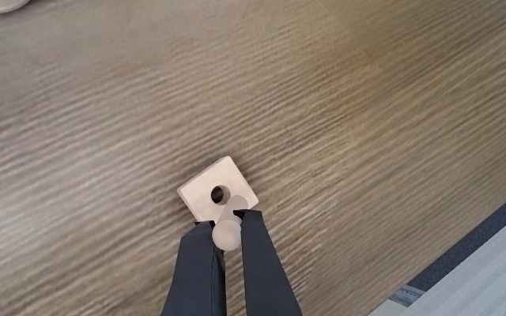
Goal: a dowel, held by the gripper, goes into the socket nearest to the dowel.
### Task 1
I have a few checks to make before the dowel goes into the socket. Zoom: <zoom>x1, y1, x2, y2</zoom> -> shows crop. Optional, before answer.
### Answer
<zoom>180, 140, 300, 260</zoom>
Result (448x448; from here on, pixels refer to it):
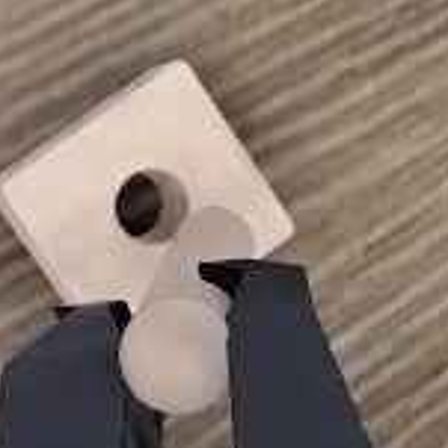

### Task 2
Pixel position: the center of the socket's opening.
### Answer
(152, 206)

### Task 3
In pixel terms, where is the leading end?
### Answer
(214, 246)

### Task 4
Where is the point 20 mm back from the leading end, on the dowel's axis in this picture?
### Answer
(200, 279)

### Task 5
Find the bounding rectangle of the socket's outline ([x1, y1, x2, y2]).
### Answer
[115, 169, 189, 244]

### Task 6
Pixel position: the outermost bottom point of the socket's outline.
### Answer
(152, 244)

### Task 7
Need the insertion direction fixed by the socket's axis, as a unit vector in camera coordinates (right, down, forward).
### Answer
[-0.31, 0.07, 0.95]

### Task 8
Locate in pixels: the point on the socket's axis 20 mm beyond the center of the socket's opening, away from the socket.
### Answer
(191, 210)

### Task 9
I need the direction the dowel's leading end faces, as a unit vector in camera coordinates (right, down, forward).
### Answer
[0.02, -0.03, 1.00]

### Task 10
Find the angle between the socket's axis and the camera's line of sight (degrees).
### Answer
13

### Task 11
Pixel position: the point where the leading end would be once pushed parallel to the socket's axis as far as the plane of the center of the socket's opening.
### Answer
(149, 234)

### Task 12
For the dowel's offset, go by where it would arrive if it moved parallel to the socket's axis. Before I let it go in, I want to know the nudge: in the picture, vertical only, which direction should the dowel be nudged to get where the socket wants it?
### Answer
Up

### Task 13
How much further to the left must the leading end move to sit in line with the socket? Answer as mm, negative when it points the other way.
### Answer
-0.4

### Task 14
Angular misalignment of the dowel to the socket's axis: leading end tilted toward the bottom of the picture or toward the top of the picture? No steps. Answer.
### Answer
Up

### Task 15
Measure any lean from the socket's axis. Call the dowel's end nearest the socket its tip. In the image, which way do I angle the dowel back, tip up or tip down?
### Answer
Tip down

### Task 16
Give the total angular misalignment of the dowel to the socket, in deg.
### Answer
20
